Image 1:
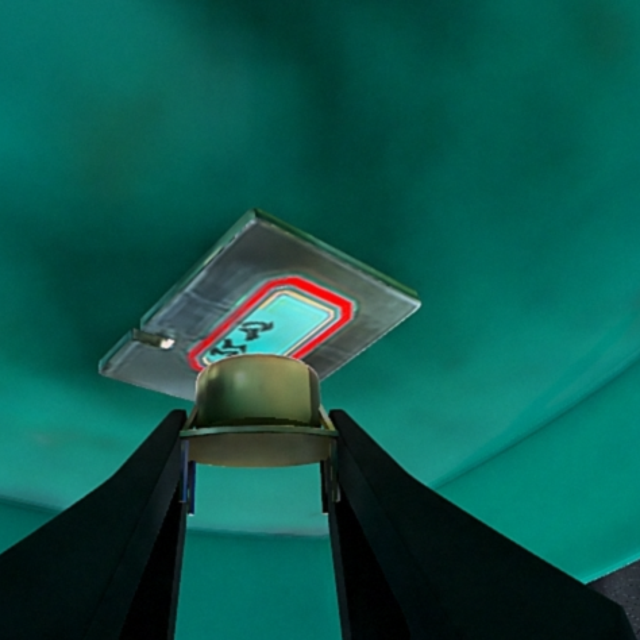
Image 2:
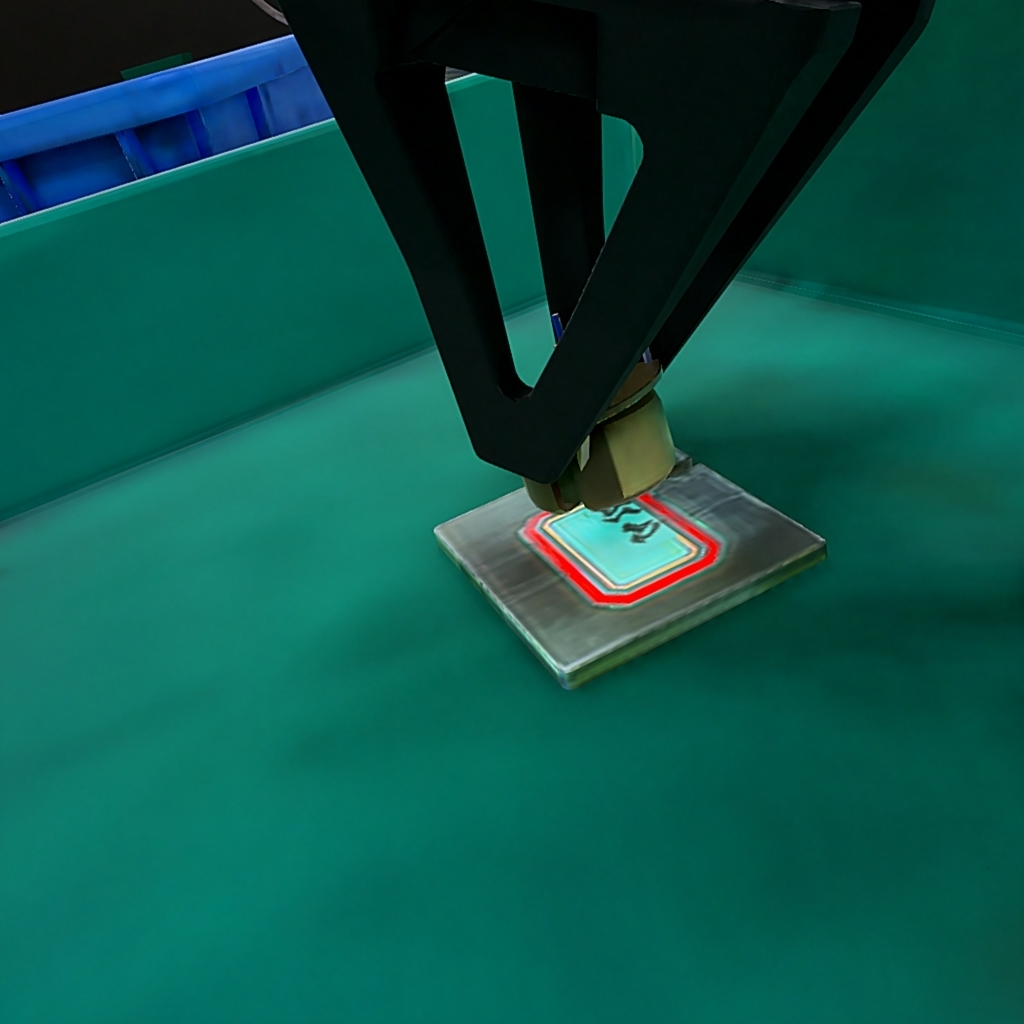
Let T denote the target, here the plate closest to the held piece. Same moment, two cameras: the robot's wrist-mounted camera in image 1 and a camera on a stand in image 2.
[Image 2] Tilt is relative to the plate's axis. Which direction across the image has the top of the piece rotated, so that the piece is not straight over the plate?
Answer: Left

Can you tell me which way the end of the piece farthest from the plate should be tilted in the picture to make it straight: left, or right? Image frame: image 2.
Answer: Right

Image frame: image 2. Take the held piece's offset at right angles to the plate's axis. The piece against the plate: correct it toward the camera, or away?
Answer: toward the camera

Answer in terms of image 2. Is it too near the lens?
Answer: No

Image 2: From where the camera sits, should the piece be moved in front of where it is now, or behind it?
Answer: in front

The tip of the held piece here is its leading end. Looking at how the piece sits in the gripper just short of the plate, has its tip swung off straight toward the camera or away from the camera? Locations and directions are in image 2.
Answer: Its tip has swung 10.1° toward the camera.

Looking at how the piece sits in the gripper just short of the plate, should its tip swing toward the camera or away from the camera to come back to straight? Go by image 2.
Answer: Its tip should swing 10.1° away from the camera.
